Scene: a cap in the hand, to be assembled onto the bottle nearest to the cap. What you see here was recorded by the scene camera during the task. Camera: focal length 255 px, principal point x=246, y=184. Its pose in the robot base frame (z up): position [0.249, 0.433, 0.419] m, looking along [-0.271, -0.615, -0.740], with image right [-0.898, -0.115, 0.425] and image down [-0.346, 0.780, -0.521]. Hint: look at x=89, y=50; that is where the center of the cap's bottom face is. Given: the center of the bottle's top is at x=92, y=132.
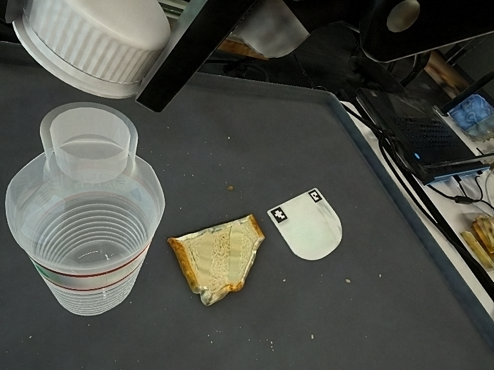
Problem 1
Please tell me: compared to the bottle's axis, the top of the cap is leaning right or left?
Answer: Right
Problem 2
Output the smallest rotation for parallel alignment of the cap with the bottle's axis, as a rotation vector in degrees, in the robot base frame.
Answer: [-3, 19, 0]
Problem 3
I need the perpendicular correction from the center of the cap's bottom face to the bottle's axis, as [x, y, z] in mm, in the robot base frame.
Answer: [-0.2, -0.2, 0.0]
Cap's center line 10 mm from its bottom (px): x=104, y=17
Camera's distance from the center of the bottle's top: 9.8 cm
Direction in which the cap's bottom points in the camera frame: [-0.70, 0.42, 0.58]
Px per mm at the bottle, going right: 3.6
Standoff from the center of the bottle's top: 28.8 mm
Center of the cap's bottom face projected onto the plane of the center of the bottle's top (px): x=92, y=132
